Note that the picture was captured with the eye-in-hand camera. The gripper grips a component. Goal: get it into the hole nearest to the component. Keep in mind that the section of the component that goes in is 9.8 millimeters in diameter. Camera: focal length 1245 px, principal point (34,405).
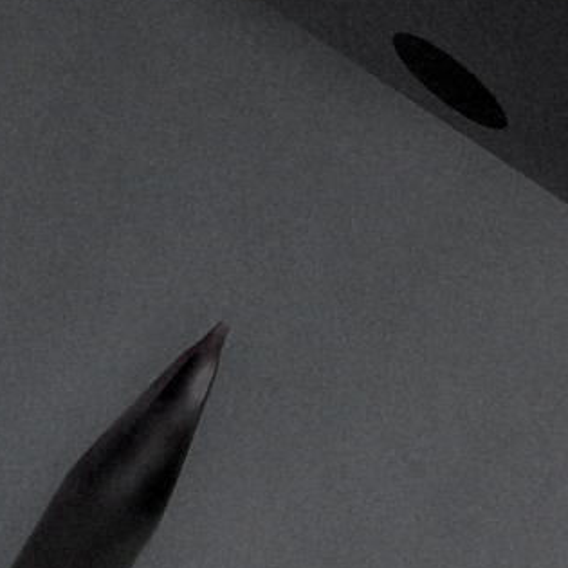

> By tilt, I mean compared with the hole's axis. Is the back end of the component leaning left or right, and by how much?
Right, 9°
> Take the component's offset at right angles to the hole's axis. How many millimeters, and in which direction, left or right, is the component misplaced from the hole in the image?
0.7 mm, left
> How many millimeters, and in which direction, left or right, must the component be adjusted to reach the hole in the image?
0.7 mm, right
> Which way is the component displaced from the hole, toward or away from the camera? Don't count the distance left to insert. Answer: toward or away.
away
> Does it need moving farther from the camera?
No.
